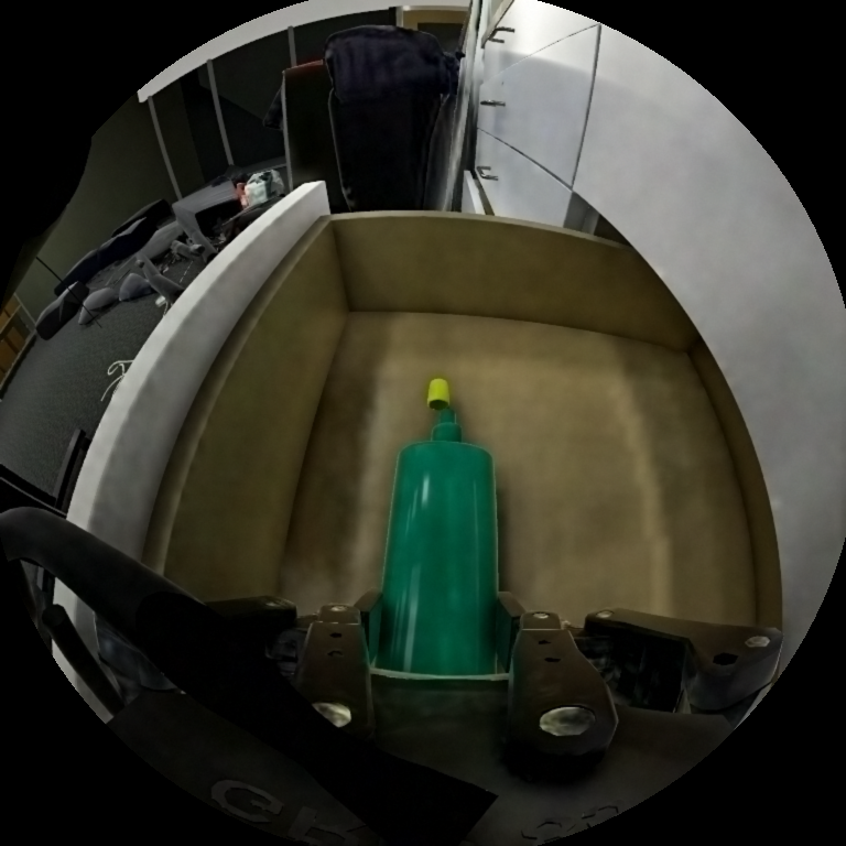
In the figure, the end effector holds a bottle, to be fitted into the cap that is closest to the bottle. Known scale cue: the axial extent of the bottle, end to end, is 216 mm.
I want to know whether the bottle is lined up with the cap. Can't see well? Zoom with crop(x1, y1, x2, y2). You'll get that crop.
crop(390, 380, 510, 500)
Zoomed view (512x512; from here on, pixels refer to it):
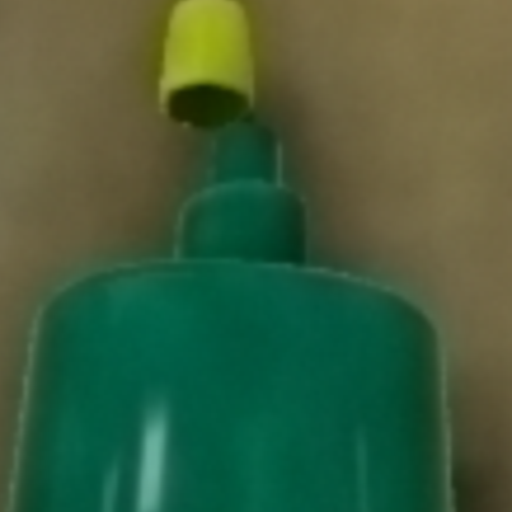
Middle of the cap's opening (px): (206, 106)
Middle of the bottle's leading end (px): (245, 143)
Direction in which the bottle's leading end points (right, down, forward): [0.06, -0.80, 0.60]
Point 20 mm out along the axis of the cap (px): (203, 248)
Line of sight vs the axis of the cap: 56°
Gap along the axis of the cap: 3.2 mm
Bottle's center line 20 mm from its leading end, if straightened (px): (244, 286)
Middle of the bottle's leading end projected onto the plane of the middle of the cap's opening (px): (245, 122)

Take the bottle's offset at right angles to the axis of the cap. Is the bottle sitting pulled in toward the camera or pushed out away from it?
Pushed out away from the camera, 3.6 mm.

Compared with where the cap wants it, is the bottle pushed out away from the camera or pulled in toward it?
Pushed out

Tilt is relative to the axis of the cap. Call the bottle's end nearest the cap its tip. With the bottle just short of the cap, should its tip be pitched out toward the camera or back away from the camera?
Out toward the camera

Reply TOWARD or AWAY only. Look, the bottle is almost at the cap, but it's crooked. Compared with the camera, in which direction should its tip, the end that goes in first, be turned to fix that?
TOWARD
